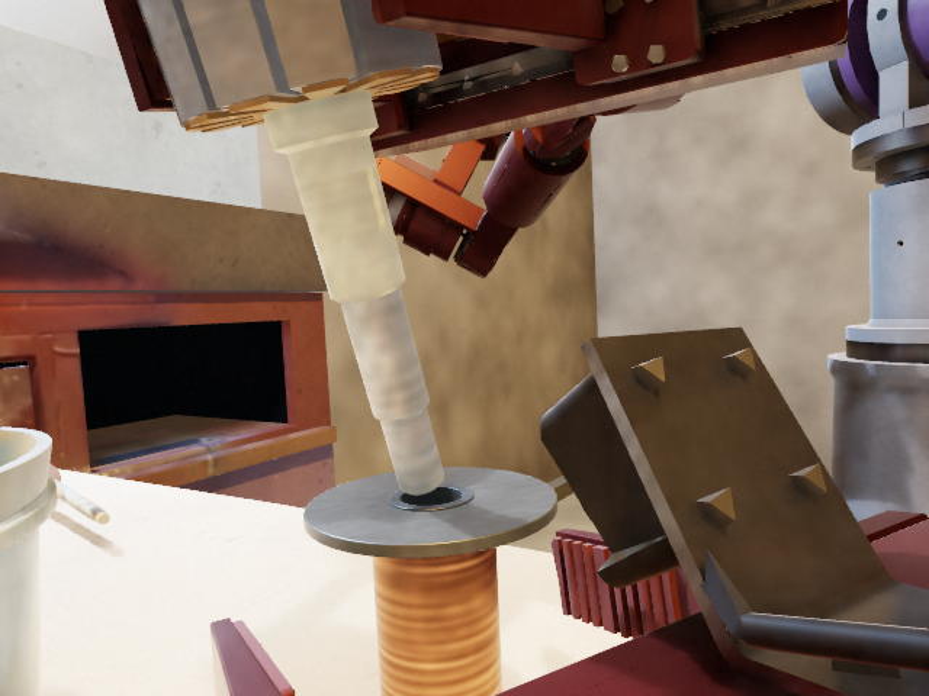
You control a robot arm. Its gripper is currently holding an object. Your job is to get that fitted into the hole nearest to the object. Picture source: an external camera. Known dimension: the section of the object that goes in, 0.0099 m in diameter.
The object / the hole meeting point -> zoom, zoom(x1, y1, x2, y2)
zoom(320, 360, 520, 560)
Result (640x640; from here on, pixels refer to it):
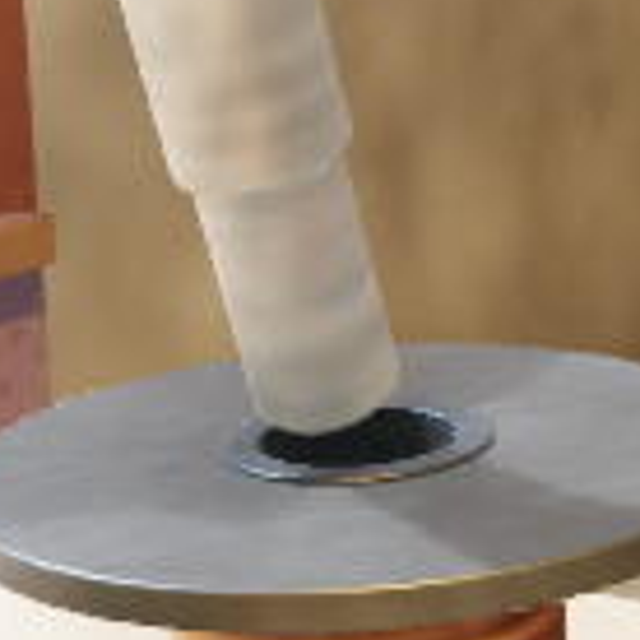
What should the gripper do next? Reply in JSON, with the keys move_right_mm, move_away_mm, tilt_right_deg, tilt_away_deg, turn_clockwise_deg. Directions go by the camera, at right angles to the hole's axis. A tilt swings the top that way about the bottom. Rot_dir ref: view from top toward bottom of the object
{"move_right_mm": 1.7, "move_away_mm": 2.6, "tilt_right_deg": 11, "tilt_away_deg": 15, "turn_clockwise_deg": 0}
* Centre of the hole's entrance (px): [358, 435]
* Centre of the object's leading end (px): [331, 399]
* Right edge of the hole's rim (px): [457, 429]
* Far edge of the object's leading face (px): [326, 363]
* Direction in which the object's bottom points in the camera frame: [0.22, 0.92, 0.33]
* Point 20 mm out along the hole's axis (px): [343, 150]
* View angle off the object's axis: 60.0 degrees
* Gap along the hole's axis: 3.4 mm
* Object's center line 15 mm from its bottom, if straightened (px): [320, 181]
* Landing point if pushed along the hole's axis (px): [334, 448]
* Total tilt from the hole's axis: 18.7 degrees
